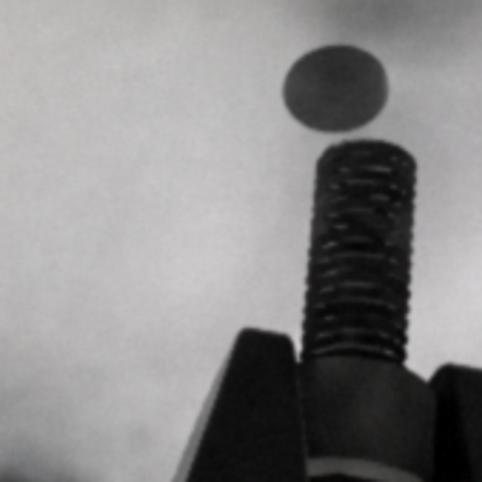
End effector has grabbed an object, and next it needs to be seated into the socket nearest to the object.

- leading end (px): [366, 162]
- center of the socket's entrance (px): [336, 90]
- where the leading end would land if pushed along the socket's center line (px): [358, 92]
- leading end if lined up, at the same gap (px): [343, 160]
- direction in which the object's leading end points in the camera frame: [0.09, -0.88, 0.47]
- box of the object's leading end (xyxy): [316, 133, 417, 188]

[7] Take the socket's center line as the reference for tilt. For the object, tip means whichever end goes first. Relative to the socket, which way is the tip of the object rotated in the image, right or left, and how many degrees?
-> Right, 8.5 degrees

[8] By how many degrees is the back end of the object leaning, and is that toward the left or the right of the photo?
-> 8.5°, toward the left.

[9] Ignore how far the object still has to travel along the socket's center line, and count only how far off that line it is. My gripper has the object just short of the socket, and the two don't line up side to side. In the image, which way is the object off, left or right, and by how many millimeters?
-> Right, 1.9 mm

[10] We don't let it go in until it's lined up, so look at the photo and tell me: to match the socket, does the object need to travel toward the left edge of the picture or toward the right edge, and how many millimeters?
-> Toward the left edge, 1.9 mm
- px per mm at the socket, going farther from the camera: 9.4
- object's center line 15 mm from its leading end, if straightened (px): [380, 287]

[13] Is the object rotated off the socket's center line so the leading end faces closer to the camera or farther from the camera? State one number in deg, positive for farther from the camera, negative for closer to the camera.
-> -18.6

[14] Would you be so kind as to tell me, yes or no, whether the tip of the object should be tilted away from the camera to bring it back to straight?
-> Yes
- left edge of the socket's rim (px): [284, 96]
